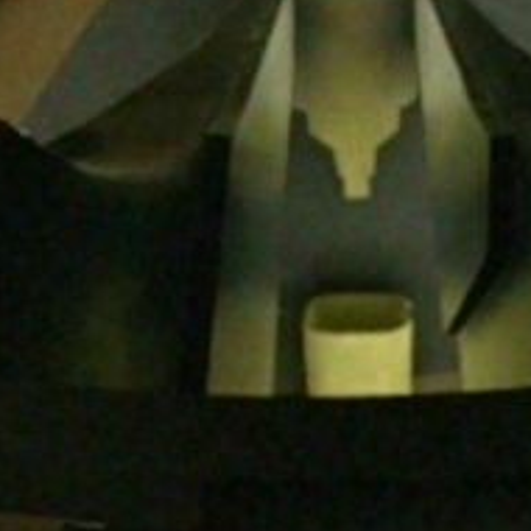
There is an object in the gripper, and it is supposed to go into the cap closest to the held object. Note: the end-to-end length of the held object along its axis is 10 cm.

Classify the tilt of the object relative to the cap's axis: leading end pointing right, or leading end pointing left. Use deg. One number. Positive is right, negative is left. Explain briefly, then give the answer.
Leading end at [356, 195]
30 mm back along its center line: [350, 56]
If it were straight, that would be at [352, 50]
The difference has a component of 1.7 px left
At about 5.58 px/mm, that's 1.7 / 5.58 = 0.3 mm
Its rear end leans asin(0.3 / 30) = 1° that way, so its leading end points right
So: 1
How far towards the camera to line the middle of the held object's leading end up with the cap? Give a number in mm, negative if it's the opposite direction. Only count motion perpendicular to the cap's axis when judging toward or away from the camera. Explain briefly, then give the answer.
Leading end at [356, 195], cap at [357, 312]
Gap along the axis ≈ 35.2 mm
Pushed straight in, it lands at [360, 337]
Its miss has a component of 24.7 px closer to the camera
Scale that way ≈ 2.75 px/mm
Offset = 24.7 / 2.75 = 9.0 mm
So: -9.0
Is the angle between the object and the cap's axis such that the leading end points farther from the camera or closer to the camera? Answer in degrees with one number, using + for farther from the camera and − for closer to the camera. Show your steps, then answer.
Leading end at [356, 195]
30 mm back along its center line: [350, 56]
If it were straight, that would be at [352, 50]
The difference has a component of 5.4 px closer to the camera
At about 1.9 px/mm, that's 5.4 / 1.9 = 2.8 mm
Its rear end leans asin(2.8 / 30) = 5° that way, so its leading end points farther from the camera
So: 5
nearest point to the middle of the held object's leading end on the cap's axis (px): [353, 174]
